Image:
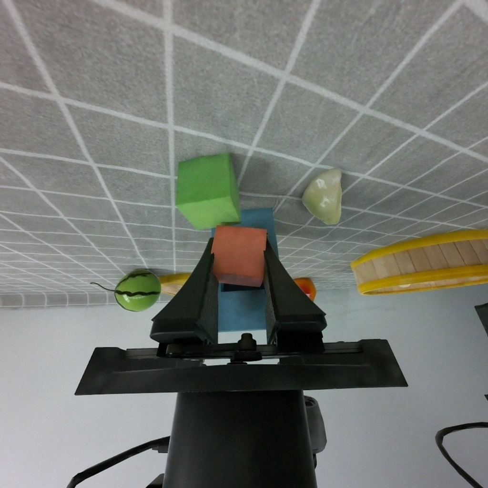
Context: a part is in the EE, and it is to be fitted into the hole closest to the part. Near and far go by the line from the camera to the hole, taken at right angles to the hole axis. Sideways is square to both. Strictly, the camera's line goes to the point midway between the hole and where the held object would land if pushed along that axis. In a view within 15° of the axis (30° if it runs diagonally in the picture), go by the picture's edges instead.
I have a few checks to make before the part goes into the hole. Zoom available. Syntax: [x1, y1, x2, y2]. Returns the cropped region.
[190, 230, 290, 330]
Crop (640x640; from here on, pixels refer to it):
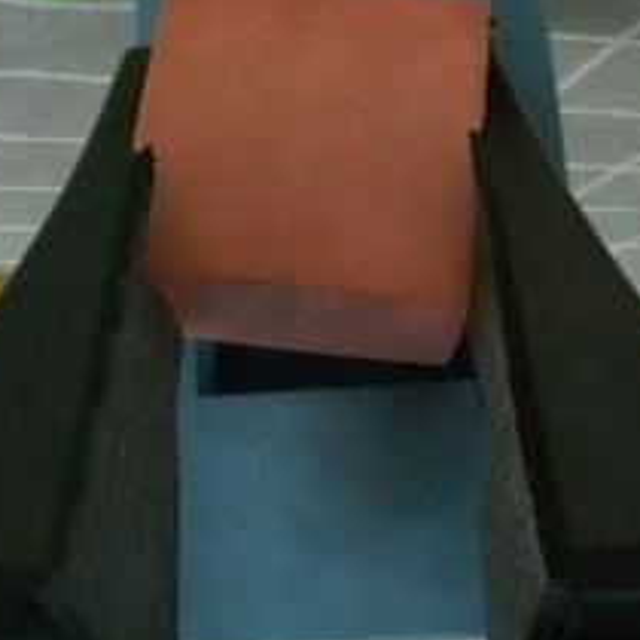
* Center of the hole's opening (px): [331, 251]
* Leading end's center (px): [322, 220]
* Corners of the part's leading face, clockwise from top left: [208, 88], [467, 112], [449, 367], [167, 337]
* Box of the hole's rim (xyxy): [193, 111, 485, 400]
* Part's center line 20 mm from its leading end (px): [315, 170]
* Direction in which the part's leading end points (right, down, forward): [0.02, 0.39, 0.92]
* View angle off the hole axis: 16 deg
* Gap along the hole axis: 6 mm
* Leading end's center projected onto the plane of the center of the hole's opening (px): [329, 232]
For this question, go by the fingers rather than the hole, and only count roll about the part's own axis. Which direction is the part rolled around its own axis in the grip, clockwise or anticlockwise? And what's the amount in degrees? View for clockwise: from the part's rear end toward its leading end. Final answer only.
8 deg clockwise
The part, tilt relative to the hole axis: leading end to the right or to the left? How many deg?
6 deg left
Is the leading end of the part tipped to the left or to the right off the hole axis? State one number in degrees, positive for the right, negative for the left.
-6
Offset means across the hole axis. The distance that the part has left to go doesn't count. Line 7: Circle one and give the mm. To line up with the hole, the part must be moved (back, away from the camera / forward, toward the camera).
Forward, toward the camera, 2 mm
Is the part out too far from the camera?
Yes
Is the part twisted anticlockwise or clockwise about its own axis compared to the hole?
Clockwise
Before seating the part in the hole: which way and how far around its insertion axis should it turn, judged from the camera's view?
counterclockwise 9°
